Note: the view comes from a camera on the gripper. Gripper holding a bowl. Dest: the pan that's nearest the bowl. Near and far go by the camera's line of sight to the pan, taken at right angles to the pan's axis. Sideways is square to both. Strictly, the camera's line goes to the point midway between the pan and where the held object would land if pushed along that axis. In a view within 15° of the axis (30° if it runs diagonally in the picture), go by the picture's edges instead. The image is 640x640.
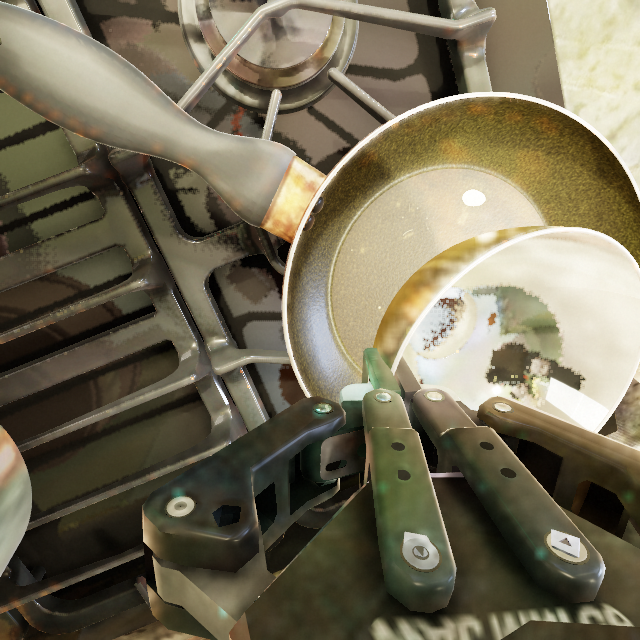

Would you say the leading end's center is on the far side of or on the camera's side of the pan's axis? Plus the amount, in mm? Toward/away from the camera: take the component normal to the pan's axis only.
Camera's side, 11.7 mm
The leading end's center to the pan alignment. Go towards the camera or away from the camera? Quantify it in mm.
Away, 11.7 mm
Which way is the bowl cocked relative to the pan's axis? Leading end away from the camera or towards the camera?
Towards
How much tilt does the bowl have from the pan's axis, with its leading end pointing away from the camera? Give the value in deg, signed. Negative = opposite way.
-12
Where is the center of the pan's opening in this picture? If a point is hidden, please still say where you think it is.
(474, 304)
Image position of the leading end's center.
(442, 324)
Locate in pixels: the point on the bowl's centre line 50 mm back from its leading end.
(508, 371)
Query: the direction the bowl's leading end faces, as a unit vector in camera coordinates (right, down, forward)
[-0.30, -0.39, 0.87]
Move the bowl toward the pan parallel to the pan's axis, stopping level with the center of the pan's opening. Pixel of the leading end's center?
(438, 321)
